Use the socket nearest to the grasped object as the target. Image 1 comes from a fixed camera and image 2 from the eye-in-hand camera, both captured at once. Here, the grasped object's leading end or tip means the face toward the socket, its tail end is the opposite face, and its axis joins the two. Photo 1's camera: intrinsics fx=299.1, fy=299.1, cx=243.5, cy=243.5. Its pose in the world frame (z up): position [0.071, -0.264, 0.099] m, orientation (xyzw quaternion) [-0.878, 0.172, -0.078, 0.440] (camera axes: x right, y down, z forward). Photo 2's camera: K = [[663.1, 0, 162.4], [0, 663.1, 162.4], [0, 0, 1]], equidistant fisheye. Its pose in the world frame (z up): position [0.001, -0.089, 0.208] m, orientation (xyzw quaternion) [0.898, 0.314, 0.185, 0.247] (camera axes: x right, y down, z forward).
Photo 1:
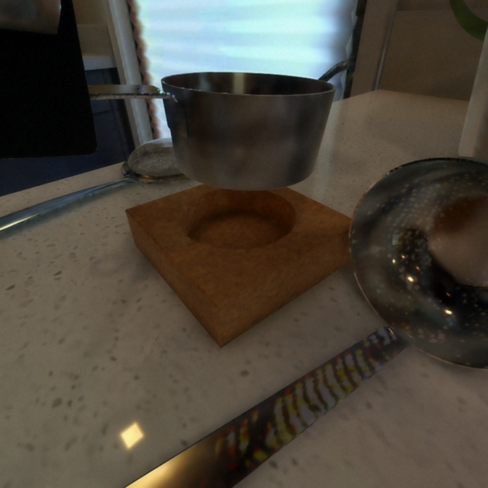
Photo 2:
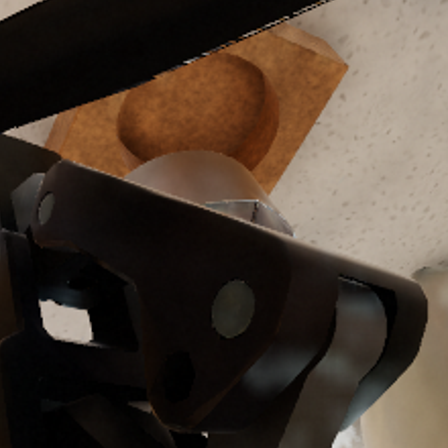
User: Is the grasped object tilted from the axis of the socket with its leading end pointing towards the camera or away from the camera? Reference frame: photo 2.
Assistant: Towards
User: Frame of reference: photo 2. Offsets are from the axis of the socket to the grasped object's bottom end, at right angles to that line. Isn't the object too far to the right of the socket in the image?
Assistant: No
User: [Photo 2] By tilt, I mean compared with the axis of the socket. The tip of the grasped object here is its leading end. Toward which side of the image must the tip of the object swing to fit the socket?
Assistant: Right
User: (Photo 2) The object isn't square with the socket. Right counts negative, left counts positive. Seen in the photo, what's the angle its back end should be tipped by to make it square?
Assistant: 3°
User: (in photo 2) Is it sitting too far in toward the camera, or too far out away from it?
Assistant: Too far out away from it
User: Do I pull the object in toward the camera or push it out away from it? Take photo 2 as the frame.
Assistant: Pull it in toward the camera, 6.7 mm.
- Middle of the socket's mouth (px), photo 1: (237, 213)
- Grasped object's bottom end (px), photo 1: (245, 163)
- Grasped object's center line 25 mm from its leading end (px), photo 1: (248, 89)
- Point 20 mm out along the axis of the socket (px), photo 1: (236, 175)
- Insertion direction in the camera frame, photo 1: [0.01, 0.80, 0.60]
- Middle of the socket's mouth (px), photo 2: (199, 127)
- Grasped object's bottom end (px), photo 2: (180, 217)
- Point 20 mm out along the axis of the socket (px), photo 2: (213, 160)
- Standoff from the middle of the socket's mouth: 32.1 mm
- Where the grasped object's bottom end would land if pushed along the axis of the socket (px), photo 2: (161, 159)
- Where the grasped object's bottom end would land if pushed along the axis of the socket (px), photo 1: (246, 233)
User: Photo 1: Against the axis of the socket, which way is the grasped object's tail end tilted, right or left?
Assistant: Right
